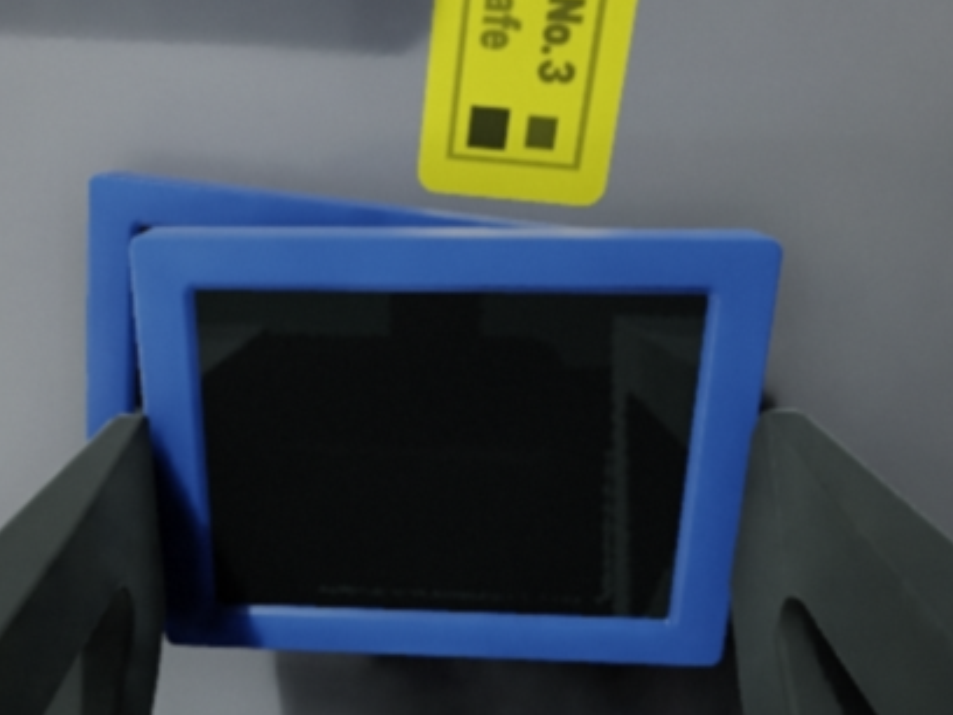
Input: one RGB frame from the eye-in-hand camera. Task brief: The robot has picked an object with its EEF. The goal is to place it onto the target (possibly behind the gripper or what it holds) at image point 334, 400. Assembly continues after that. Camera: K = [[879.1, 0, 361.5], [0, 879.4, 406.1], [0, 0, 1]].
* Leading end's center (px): (441, 441)
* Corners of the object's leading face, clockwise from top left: (146, 225), (761, 228), (704, 634), (179, 615)
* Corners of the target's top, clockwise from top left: (82, 168), (636, 237), (557, 605), (81, 536)
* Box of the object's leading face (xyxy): [146, 225, 761, 634]
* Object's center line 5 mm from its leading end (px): (441, 461)
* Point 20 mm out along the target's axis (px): (306, 476)
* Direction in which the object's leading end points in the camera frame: [0.07, -0.33, 0.94]
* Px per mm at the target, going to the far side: 8.9
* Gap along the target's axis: 8.4 mm
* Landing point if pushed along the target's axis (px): (441, 412)
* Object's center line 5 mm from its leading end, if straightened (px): (440, 461)

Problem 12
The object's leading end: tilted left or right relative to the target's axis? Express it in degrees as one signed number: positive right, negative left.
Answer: -1

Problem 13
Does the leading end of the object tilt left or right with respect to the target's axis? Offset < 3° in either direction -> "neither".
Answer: neither

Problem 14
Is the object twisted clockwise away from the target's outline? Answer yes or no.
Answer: No
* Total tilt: 1°
